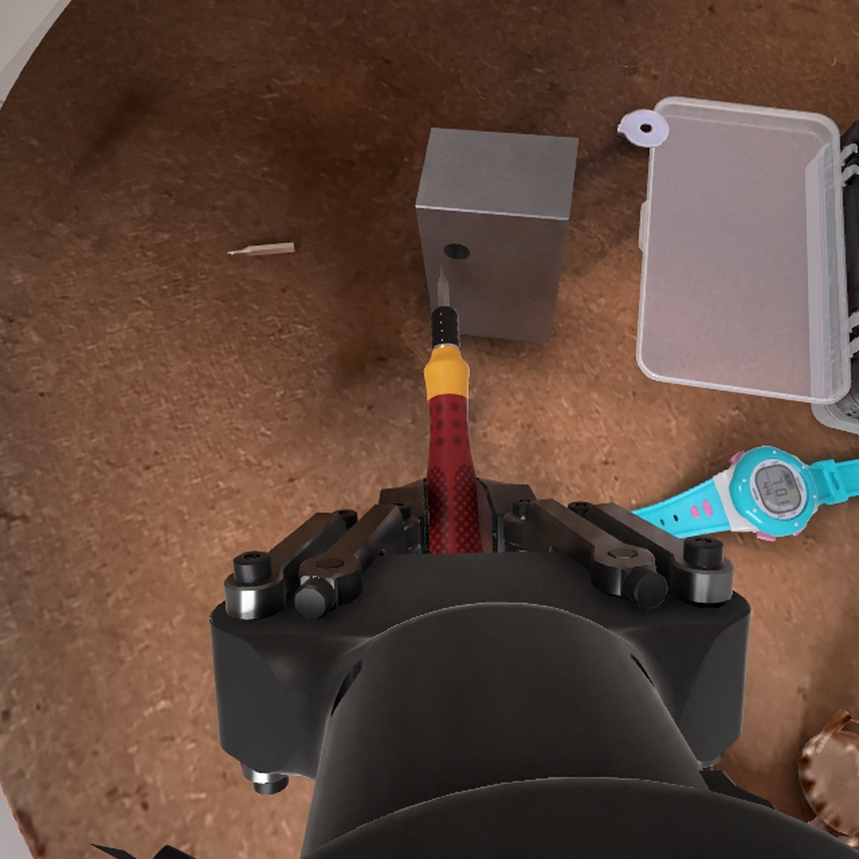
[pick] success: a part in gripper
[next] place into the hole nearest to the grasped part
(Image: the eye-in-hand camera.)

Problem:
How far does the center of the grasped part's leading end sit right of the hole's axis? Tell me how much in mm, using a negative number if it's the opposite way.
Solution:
-4.6
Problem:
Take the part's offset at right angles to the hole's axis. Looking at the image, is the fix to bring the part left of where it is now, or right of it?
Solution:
The fix is to bring it right.
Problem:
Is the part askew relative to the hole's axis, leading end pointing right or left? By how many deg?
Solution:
11.2° left
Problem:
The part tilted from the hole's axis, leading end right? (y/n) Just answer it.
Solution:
no
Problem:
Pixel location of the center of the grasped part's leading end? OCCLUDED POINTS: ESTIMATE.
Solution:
(441, 262)
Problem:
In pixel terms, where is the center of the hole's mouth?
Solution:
(456, 251)
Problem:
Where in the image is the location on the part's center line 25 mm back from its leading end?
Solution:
(444, 323)
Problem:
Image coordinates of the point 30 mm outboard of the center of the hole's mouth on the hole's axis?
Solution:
(443, 323)
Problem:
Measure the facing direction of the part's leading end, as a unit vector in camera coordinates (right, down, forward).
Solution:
[-0.03, -0.94, 0.35]
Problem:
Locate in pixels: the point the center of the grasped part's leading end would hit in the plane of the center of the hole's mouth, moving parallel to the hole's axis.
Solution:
(444, 250)
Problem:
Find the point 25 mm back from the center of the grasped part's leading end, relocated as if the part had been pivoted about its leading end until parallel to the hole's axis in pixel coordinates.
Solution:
(430, 322)
